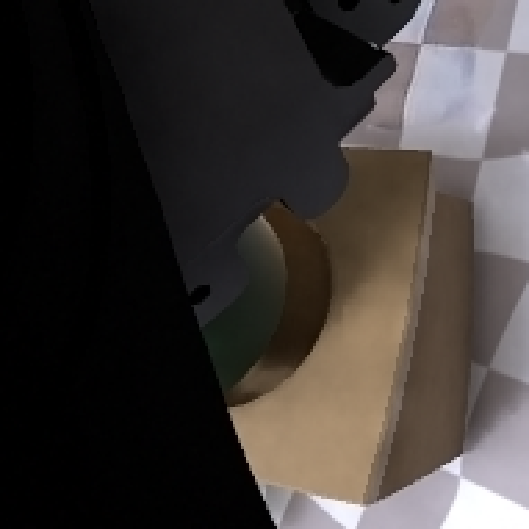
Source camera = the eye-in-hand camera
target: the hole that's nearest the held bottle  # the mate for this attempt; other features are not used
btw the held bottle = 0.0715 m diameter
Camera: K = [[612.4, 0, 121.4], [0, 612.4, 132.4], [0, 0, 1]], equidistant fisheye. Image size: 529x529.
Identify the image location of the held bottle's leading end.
(171, 301)
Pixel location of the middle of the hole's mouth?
(212, 291)
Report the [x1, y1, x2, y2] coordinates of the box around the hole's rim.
[106, 183, 332, 410]
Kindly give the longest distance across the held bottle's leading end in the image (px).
245 px
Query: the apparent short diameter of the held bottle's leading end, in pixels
185 px
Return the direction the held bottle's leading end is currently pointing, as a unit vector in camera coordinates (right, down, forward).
[0.55, 0.60, 0.57]
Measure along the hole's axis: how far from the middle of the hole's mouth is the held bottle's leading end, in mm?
7.8 mm
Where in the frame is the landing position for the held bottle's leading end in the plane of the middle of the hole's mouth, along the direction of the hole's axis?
(181, 308)
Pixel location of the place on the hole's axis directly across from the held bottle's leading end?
(202, 283)
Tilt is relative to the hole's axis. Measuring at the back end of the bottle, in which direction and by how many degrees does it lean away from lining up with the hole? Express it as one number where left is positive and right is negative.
+6°
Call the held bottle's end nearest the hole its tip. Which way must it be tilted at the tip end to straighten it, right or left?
left
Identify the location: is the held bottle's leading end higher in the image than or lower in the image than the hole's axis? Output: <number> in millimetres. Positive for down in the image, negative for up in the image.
+3.7
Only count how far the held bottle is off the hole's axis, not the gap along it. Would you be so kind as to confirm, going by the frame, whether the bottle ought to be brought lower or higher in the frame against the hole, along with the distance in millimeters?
Higher, 3.7 mm
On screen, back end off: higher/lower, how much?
Higher, 9°
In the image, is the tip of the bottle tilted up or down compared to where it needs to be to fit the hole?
down
